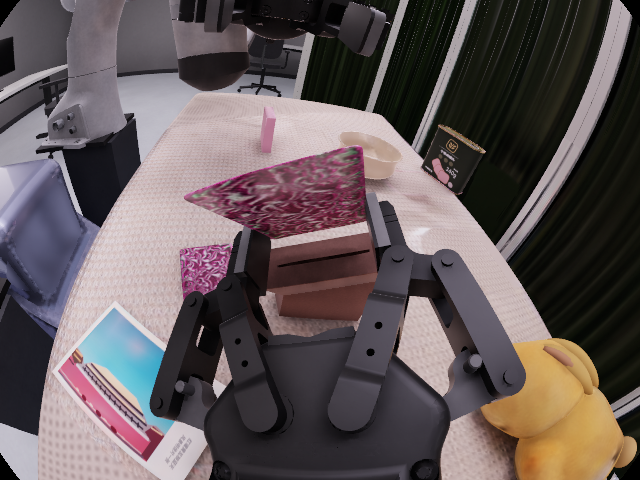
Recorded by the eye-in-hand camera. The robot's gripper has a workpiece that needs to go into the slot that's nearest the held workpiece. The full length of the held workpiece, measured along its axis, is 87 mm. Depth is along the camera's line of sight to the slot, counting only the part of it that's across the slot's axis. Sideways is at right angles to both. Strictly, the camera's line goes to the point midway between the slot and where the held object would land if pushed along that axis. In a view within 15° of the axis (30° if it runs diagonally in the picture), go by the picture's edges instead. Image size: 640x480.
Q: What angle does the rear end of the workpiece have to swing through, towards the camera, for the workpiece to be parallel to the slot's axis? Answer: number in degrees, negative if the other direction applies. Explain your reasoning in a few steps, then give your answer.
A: Leading end at (319, 230)
50 mm back along its center line: (296, 206)
If it were straight, that would be at (302, 193)
The difference has a component of 8.4 px nearer to the camera
At about 2.18 px/mm, that's 8.4 / 2.18 = 3.9 mm
Its rear end leans asin(3.9 / 50) = 4° that way, so its leading end points further from the camera
So: -4
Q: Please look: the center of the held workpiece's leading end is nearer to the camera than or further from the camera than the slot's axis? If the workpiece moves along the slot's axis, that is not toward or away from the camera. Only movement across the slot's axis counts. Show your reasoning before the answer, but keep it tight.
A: Leading end at (319, 230), slot at (322, 258)
Gap along the axis ≈ 11.0 mm
Pushed straight in, it lands at (321, 235)
Its miss has a component of 20.9 px further from the camera
Scale that way ≈ 1.56 px/mm
Offset = 20.9 / 1.56 = 13.4 mm
So: Further
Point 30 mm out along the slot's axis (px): (315, 246)
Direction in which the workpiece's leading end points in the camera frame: [0.18, 0.16, 0.97]
